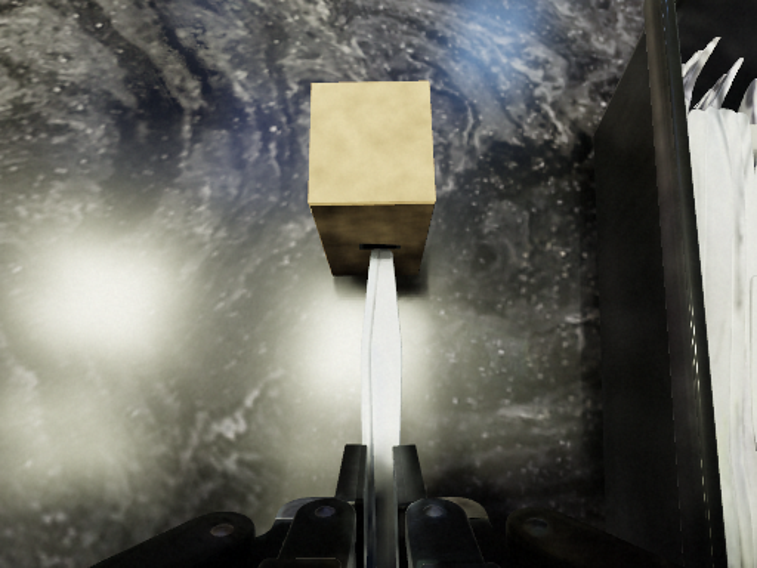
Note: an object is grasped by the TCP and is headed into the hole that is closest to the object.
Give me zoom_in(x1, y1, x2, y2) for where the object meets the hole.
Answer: zoom_in(300, 190, 450, 340)
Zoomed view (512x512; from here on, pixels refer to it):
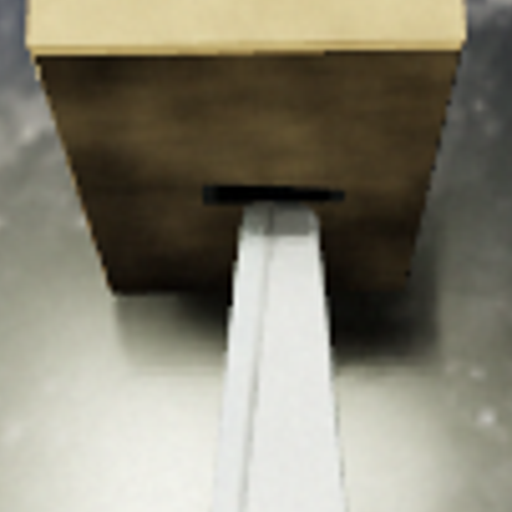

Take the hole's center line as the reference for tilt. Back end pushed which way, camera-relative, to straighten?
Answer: Away from the camera.
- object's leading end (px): [279, 204]
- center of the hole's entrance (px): [273, 193]
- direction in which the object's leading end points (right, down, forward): [0.01, -0.90, 0.43]

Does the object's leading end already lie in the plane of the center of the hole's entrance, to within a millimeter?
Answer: yes
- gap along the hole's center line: 0.8 mm
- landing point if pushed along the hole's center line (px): [279, 196]
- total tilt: 9 degrees
